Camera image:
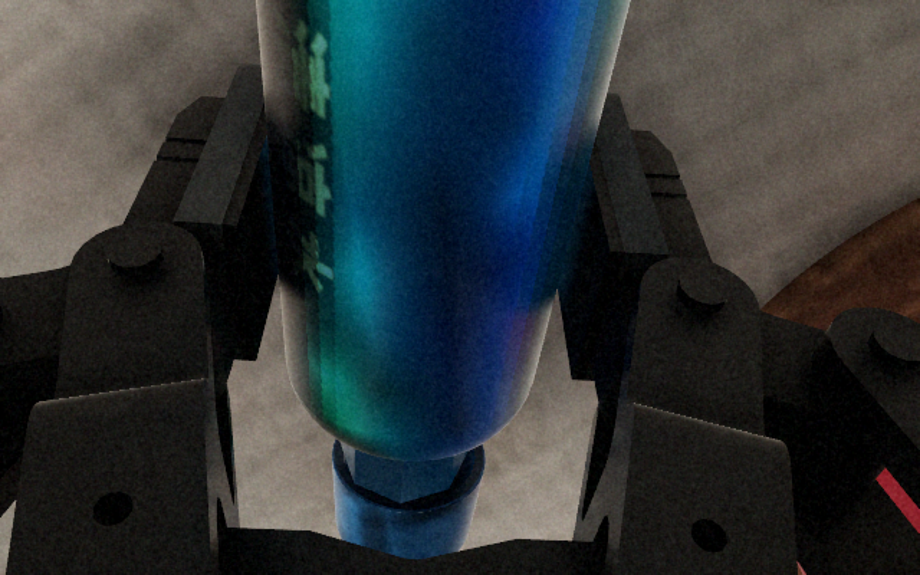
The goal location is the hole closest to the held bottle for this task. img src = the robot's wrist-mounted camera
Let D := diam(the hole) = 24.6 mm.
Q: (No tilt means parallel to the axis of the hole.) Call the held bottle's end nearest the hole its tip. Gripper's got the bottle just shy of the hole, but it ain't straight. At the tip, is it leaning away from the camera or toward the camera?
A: Away
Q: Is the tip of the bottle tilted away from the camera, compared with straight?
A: Yes
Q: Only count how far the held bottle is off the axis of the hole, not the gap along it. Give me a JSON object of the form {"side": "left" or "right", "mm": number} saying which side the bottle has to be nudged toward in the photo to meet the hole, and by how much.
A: {"side": "right", "mm": 1}
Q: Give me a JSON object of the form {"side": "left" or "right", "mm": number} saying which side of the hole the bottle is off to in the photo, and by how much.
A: {"side": "left", "mm": 1}
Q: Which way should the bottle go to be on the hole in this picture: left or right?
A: right
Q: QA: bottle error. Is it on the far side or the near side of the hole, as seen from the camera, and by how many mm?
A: Near side, 2 mm
